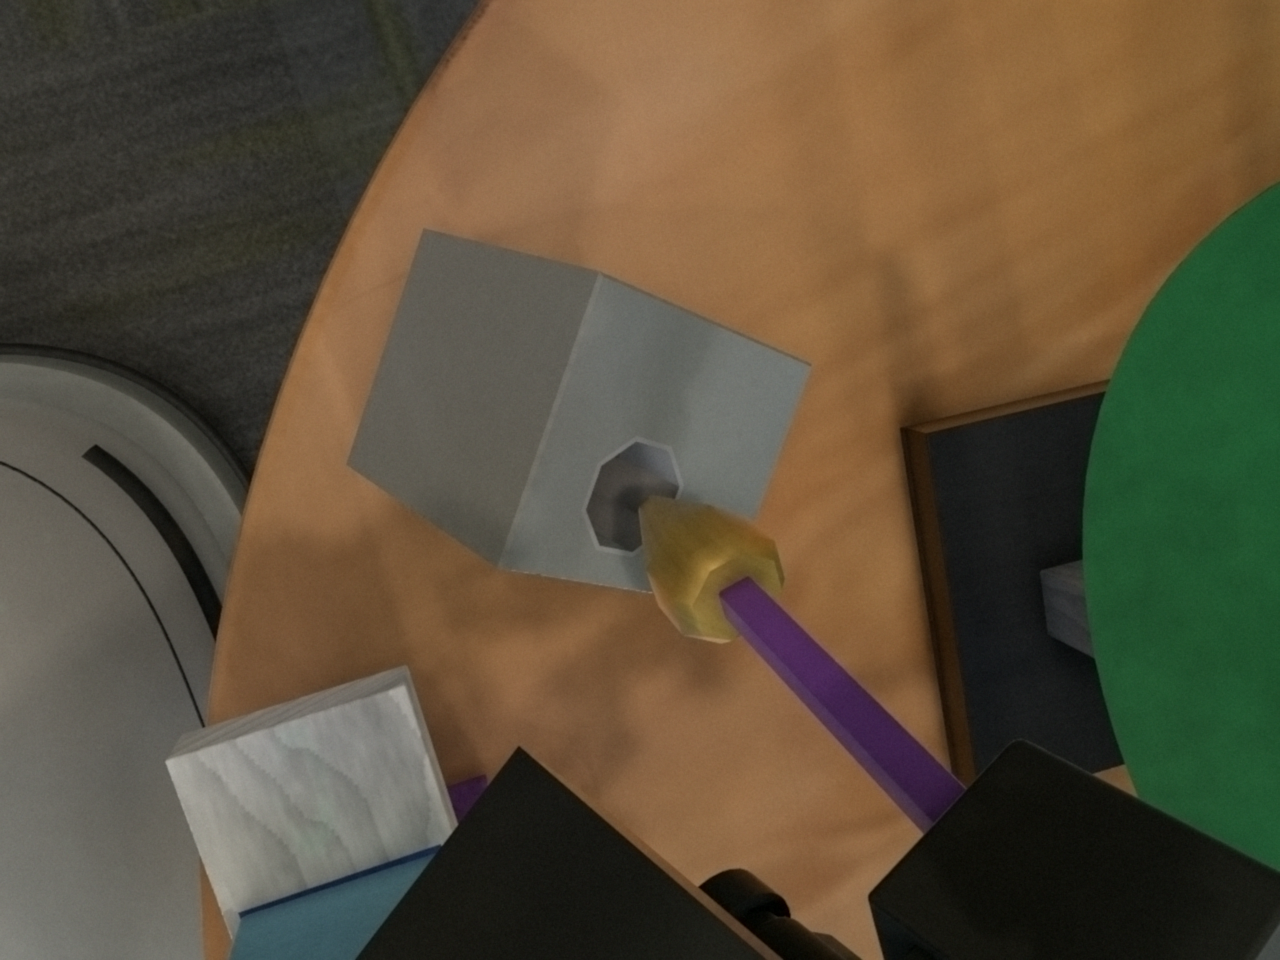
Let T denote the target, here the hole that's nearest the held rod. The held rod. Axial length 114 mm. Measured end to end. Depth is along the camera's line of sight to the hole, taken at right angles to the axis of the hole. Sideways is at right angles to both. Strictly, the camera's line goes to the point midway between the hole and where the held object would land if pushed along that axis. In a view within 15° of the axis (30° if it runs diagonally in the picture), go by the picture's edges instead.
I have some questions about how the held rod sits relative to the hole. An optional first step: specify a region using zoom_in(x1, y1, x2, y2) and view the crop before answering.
zoom_in(510, 270, 1030, 790)
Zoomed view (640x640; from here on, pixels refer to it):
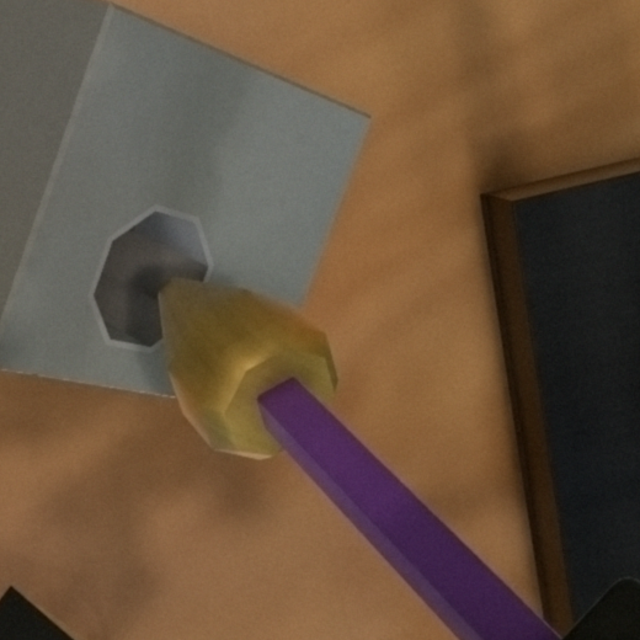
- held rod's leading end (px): (172, 291)
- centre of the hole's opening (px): (153, 280)
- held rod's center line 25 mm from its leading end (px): (298, 421)
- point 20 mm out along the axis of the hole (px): (290, 348)
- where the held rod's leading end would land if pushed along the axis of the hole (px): (155, 283)
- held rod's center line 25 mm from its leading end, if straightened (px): (355, 382)
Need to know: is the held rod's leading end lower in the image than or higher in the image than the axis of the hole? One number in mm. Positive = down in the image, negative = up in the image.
0.1
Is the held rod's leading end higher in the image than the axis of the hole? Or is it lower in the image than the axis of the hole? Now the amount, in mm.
0.1 mm lower
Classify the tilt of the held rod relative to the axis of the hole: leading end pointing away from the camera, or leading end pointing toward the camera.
away
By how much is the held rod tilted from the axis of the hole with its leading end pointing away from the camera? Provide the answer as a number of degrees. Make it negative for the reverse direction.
9
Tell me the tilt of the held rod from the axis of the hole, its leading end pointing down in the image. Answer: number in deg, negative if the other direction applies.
-12
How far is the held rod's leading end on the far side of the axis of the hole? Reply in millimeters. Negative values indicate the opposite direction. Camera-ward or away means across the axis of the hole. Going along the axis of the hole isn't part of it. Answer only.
0.5
